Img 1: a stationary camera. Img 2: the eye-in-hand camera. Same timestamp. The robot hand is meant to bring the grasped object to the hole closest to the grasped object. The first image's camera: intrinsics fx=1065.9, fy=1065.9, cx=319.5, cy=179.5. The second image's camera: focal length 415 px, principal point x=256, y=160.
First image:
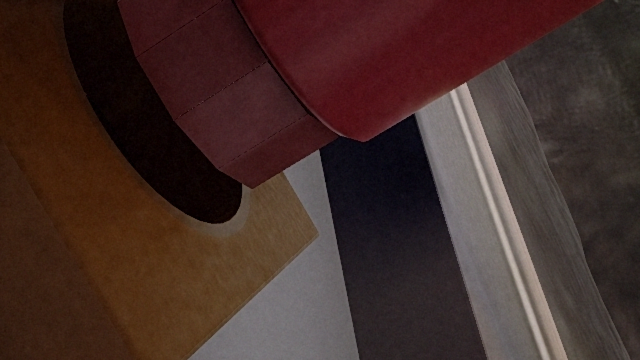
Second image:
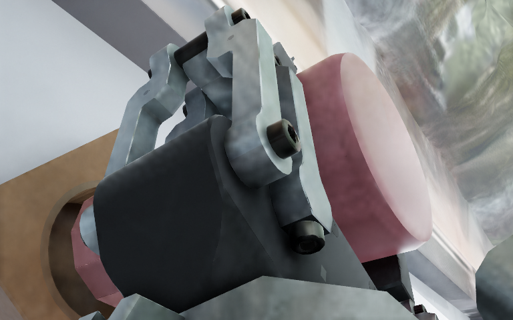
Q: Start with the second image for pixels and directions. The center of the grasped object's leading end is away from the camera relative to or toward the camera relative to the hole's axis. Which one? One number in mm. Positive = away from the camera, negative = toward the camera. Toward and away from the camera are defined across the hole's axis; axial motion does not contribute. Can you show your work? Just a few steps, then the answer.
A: The second image: leading end at x=129, y=245, hole at x=114, y=252
The first image: leading end at x=198, y=79, hole at x=159, y=100
Let g be the gap along the axis, d the offset away from the second image's camera, and s the offset downward in the second image
s ≈ -1.0 mm
In the second image it looks 7.3 mm out along the axis: 0.63 g + 0.77 d = 7.3
In the first image it looks 10.4 mm out along the axis: 0.92 g - 0.17 d - 0.35 s = 10.4
Solving: g = 11.0 mm, d = 0.5 mm
Answer: 0.5
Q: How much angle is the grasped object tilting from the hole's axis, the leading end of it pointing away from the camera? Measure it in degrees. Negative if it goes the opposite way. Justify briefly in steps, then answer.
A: If it were straight, the grasped object would be seen about 41° from end-on
It's seen about 40° from end-on
Its rear end leans 41 - 40 = 1° toward the camera, so its leading end points away from the camera
Answer: 1
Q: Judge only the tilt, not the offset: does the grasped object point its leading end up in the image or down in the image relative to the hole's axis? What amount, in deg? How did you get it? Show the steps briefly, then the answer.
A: Leading end at x=129, y=245
50 mm back along its center line: x=205, y=215
If it were straight, that would be at x=208, y=219
The difference has a component of 4.8 px up in the image
At about 2.39 px/mm, that's 4.8 / 2.39 = 2.0 mm
Its rear end leans asin(2.0 / 50) = 2° that way, so its leading end points down in the image
Answer: down, 2°
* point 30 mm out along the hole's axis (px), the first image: x=259, y=37
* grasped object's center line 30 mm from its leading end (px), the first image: x=300, y=14
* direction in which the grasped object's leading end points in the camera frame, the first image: [-0.83, 0.49, 0.26]
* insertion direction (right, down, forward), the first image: [-0.83, 0.47, 0.30]
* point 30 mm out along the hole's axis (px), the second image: x=157, y=238
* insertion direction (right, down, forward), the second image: [-0.81, 0.32, 0.49]
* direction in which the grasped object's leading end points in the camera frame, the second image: [-0.79, 0.35, 0.51]
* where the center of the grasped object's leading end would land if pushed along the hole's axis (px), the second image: x=115, y=250
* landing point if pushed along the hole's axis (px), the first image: x=162, y=102
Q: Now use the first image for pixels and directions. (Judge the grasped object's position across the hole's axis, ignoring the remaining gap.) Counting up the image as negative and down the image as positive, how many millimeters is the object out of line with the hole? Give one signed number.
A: +0.8 mm
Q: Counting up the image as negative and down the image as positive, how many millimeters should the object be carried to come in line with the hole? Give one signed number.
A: -0.8 mm
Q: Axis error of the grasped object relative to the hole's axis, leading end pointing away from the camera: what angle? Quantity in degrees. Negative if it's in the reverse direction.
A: -3
